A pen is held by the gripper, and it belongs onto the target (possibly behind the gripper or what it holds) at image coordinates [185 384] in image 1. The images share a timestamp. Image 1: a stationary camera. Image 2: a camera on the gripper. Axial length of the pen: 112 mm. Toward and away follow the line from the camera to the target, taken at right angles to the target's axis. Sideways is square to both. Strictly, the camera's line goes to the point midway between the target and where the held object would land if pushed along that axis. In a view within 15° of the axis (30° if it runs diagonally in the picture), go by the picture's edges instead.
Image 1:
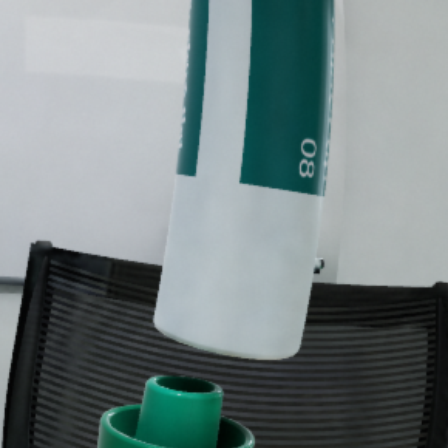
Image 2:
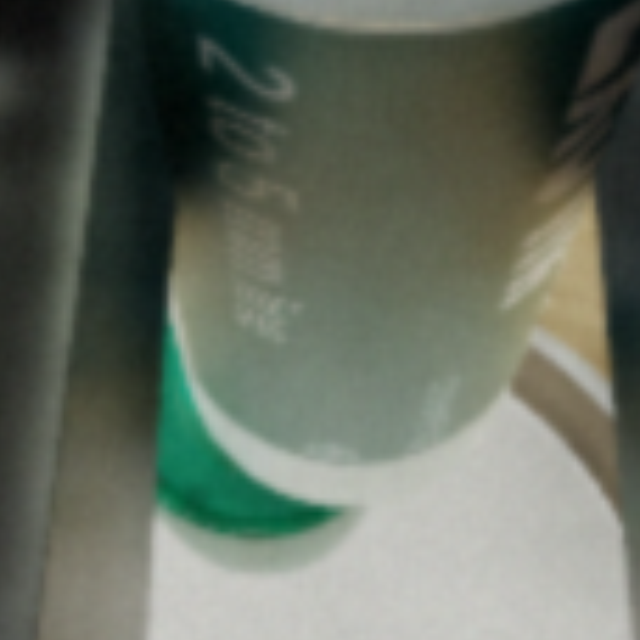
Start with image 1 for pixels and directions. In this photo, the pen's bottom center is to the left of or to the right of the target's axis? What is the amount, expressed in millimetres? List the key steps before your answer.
Bottom at (225, 337), target at (185, 384)
Gap along the axis ≈ 5.3 mm
Pushed straight on, it lands at (219, 381)
Its miss has a component of 32.9 px to the right
Scale that way ≈ 8.23 px/mm
Offset = 32.9 / 8.23 = 4.0 mm
So: 4.0 mm right
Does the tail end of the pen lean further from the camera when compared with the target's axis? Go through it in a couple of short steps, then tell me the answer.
Bottom at (225, 337)
30 mm back along its center line: (259, 79)
If it were straight, that would be at (244, 80)
The difference has a component of 3.3 px nearer to the camera
At about 1.78 px/mm, that's 3.3 / 1.78 = 1.9 mm
Its tail end leans asin(1.9 / 30) = 4° that way, so its bottom points further from the camera
So: No
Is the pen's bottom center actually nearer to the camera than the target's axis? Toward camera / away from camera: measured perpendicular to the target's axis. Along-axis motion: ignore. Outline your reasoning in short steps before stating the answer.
Image 1: bottom at (225, 337), target at (185, 384)
Image 2: bottom at (348, 341), target at (254, 356)
Let g be the gap along the axis, d the offset away from image 1's camera, and s the offset to the right in image 1
s ≈ 4.0 mm
In image 1 it looks 6.0 mm out along the axis: 0.97 g + 0.22 d - 0.01 s = 6.0
In image 2 it looks 5.2 mm across the axis (right is positive): 0.79 d + 0.61 s = 5.2
Solving: g = 5.4 mm, d = 3.5 mm
So: No
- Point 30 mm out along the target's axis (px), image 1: (210, 118)
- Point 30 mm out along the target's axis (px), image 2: (241, 188)
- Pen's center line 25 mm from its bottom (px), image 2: (355, 244)
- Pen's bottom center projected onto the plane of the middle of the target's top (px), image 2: (346, 366)
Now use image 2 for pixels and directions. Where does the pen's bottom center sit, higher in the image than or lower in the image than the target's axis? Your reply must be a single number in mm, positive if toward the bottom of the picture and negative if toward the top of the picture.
+0.5
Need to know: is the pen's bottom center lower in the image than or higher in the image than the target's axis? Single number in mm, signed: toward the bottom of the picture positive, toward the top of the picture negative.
+0.5
